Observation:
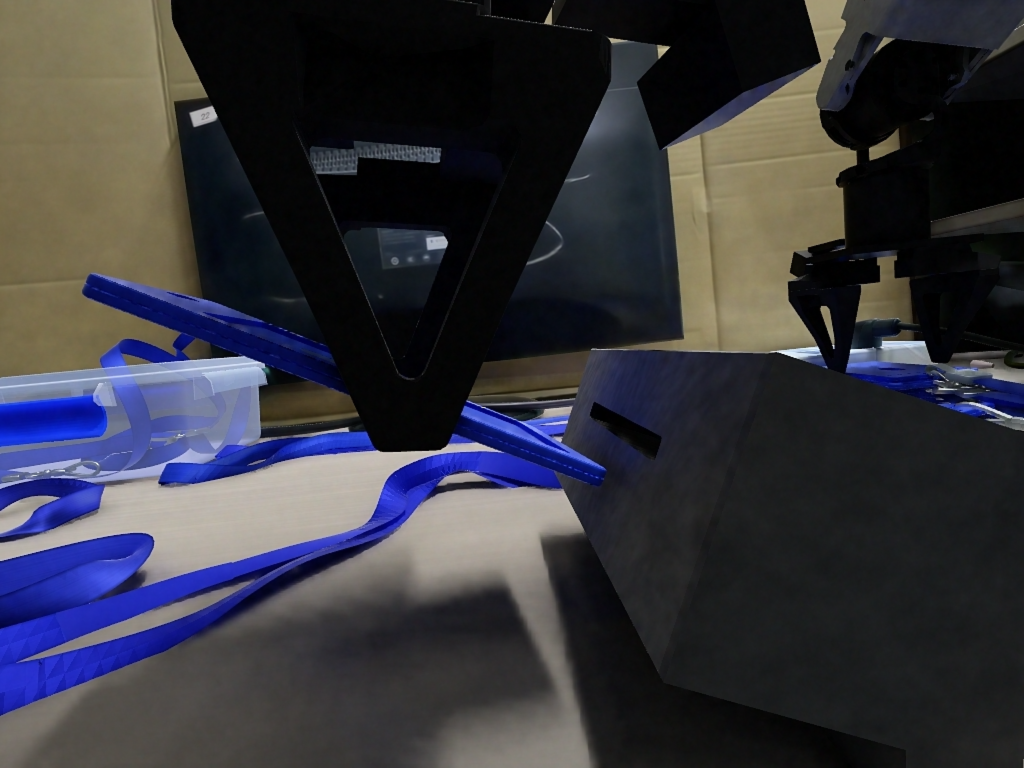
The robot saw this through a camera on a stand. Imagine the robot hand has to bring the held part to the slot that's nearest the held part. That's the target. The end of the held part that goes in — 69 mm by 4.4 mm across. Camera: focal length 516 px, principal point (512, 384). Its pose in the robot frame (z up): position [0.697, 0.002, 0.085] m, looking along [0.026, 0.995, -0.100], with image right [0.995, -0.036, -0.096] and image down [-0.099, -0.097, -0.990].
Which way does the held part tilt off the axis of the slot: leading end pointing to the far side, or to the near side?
far side

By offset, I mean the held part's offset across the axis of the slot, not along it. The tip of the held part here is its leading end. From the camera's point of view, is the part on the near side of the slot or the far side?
The far side.

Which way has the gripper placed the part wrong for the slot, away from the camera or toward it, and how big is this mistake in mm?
Away from the camera, 9.2 mm.
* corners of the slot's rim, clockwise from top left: (593, 401), (662, 437), (653, 462), (589, 416)

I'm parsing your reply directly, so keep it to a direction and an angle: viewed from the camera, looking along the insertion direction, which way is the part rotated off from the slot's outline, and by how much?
counterclockwise 3°

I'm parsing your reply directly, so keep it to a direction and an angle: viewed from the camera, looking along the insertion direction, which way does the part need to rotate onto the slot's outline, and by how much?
clockwise 3°

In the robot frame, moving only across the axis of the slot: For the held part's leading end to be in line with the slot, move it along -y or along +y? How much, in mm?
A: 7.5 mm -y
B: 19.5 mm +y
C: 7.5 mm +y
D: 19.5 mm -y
A
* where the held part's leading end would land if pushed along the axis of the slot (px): (596, 461)
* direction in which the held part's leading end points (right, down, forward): [0.90, 0.37, 0.23]
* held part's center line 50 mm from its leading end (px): (397, 388)
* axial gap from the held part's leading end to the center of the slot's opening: 10.6 mm
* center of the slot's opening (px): (616, 424)
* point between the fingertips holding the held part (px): (403, 421)

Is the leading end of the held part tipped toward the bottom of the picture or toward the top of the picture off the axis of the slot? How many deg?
down, 4°

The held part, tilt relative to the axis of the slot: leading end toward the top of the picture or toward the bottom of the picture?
down

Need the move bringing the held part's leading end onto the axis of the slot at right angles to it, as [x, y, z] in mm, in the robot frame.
[5.1, -7.5, 11.9]

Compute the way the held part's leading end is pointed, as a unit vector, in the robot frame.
[0.86, 0.17, -0.47]
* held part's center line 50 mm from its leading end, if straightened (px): (395, 400)
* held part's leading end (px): (561, 451)
